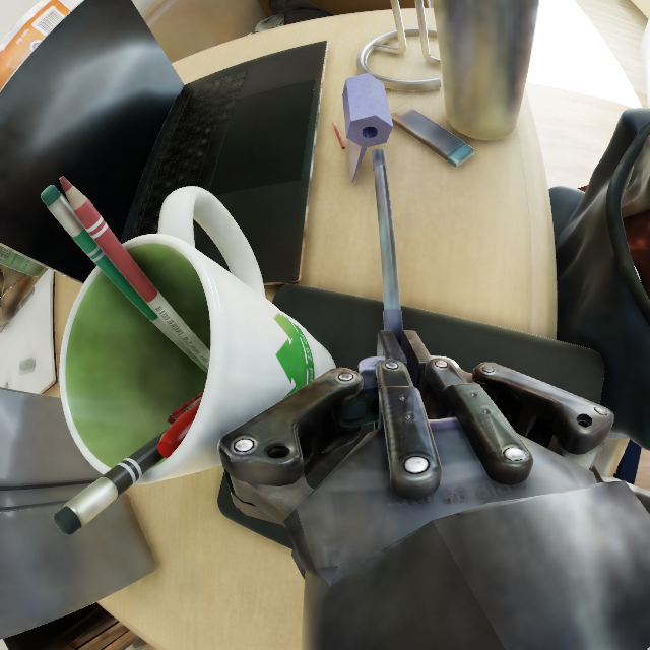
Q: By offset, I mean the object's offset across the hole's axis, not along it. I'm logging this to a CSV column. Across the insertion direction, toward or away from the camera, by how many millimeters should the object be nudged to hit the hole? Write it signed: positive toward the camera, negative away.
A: -3
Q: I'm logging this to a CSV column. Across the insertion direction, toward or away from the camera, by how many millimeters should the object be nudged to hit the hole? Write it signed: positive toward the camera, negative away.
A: -3
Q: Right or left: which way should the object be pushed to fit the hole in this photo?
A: It should be pushed to the left.
